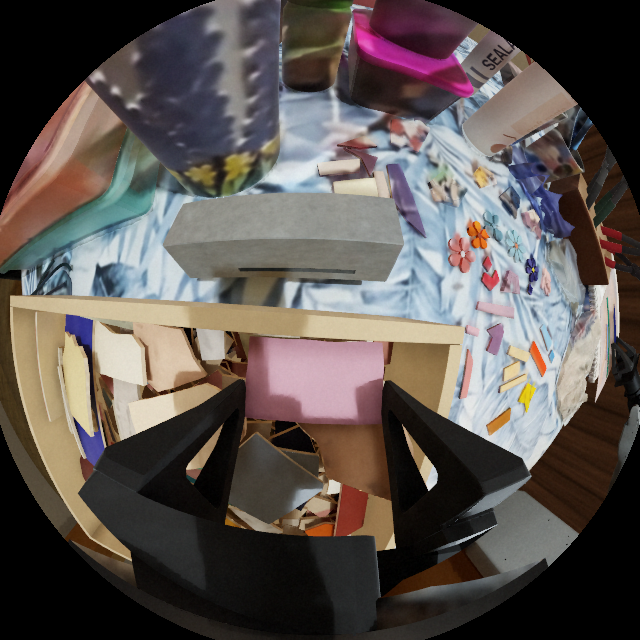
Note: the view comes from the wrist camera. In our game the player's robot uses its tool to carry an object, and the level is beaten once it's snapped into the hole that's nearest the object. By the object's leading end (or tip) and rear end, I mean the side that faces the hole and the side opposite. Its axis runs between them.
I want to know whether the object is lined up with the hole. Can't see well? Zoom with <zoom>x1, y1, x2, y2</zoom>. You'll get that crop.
<zoom>160, 180, 430, 450</zoom>
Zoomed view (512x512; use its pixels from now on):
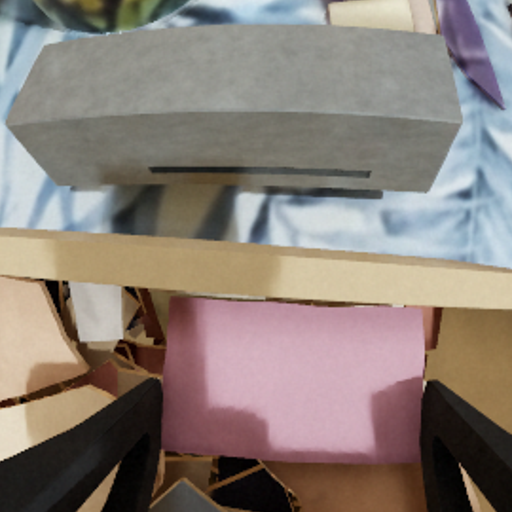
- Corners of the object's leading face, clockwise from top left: (169, 296), (421, 306), (418, 307), (173, 297)
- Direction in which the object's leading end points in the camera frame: [0.04, -0.98, 0.20]
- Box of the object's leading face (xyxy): [169, 296, 421, 307]

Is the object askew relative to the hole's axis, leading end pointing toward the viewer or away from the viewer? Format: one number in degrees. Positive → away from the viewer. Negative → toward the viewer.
-9

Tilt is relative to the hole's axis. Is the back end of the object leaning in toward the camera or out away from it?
away

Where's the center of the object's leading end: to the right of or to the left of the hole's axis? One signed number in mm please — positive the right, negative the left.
+14

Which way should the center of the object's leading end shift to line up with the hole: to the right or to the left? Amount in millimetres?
Left, 14 mm
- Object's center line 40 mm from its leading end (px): (289, 452)
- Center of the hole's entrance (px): (256, 170)

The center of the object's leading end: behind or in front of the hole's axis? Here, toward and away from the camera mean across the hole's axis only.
In front
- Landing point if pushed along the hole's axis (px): (302, 169)
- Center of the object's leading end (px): (295, 303)
